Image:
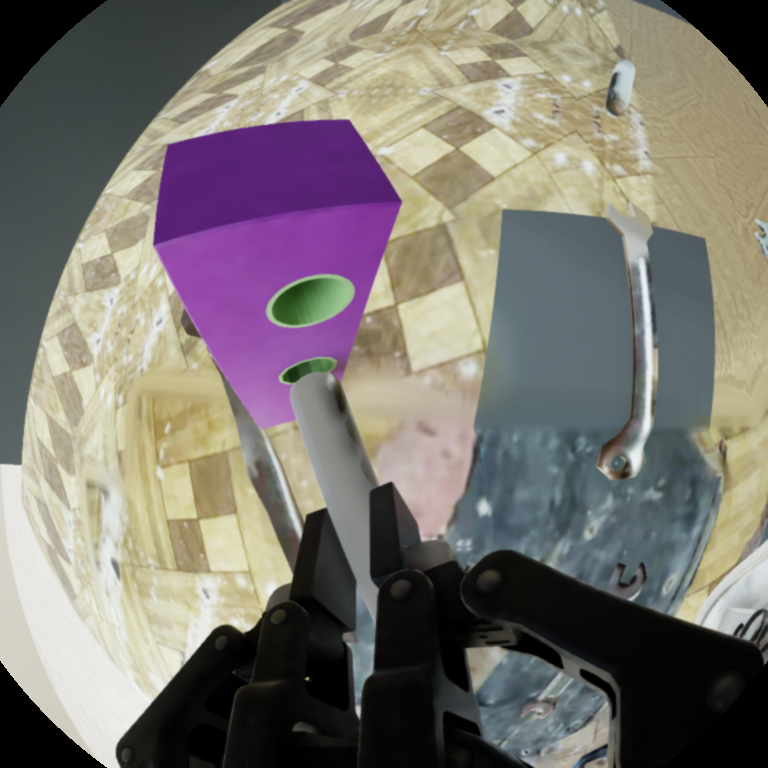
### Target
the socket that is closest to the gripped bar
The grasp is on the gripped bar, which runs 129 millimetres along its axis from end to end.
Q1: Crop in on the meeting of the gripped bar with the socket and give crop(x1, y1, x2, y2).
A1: crop(160, 290, 430, 560)
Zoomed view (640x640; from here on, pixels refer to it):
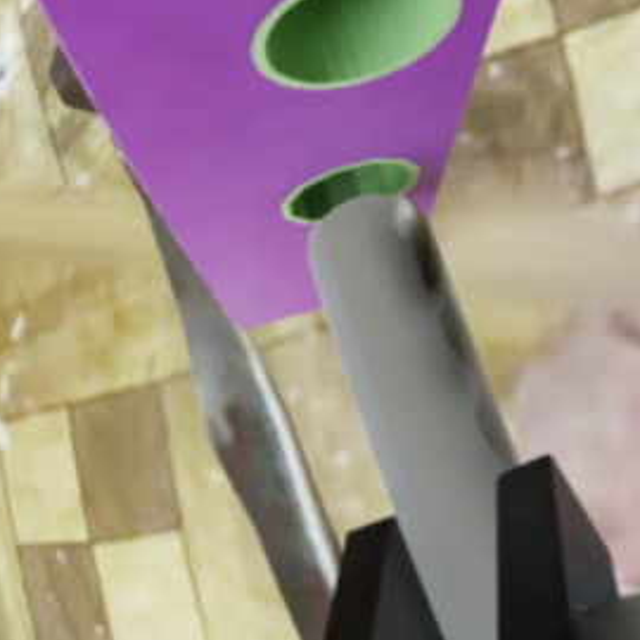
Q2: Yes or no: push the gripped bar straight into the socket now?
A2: No. Swing the gripped bar's tail end 3 degrees further from the camera, pivoting on its leading end. Then guide it straight in.
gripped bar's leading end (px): (356, 205)
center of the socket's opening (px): (351, 193)
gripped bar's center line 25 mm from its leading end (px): (406, 354)
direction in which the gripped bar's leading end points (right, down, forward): [-0.36, -0.89, 0.28]
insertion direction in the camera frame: [-0.34, -0.91, 0.24]
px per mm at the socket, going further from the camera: 2.2
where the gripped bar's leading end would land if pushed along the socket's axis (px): (352, 191)
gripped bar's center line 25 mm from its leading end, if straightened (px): (405, 356)
